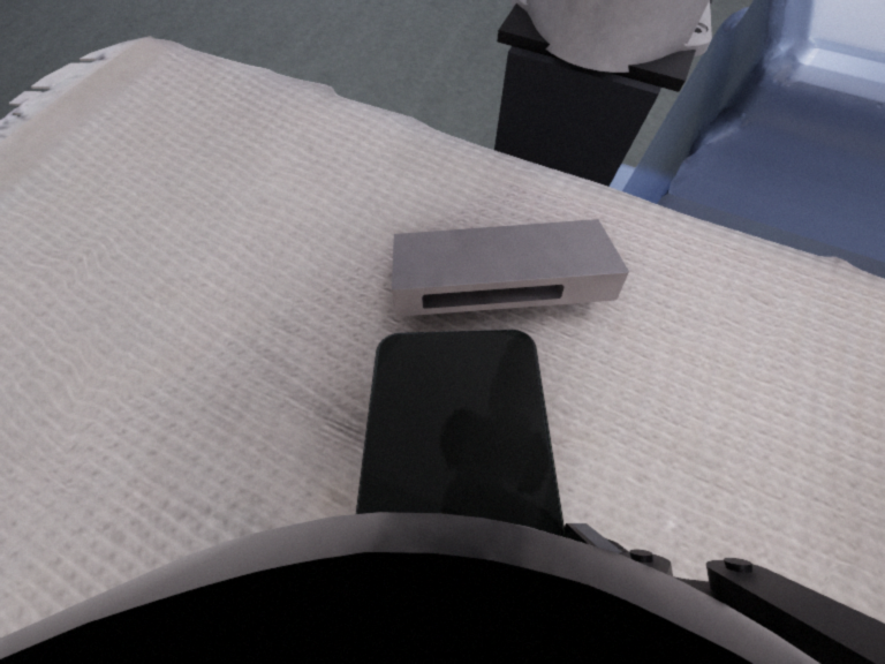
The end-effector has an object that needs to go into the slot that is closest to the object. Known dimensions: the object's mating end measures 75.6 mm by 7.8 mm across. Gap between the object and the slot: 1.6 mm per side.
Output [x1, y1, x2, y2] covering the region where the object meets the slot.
[180, 180, 630, 630]
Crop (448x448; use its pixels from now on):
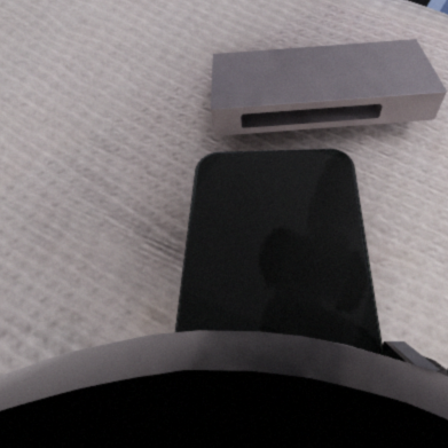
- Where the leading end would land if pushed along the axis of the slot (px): (269, 110)

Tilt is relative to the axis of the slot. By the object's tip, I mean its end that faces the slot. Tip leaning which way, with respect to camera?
Toward the camera.
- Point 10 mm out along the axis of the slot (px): (313, 129)
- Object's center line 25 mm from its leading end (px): (274, 198)
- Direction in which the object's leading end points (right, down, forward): [0.01, -0.84, 0.55]
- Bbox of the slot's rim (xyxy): [240, 103, 383, 128]

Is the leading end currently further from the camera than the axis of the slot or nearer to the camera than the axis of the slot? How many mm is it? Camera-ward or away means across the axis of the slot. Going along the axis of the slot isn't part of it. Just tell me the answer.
9.8 mm nearer

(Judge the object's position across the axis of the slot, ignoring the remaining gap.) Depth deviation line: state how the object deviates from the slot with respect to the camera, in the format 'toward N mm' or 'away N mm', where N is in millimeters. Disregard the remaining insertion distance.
toward 9.8 mm

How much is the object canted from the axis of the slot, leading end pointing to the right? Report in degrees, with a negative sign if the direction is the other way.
+5

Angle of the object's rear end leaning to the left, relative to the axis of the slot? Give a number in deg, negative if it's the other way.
+5

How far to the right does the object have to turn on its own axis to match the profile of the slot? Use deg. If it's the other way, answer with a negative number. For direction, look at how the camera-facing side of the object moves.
+1
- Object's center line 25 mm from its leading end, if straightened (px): (278, 195)
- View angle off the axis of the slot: 45 deg
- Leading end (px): (273, 152)
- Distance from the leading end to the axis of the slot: 24.4 mm
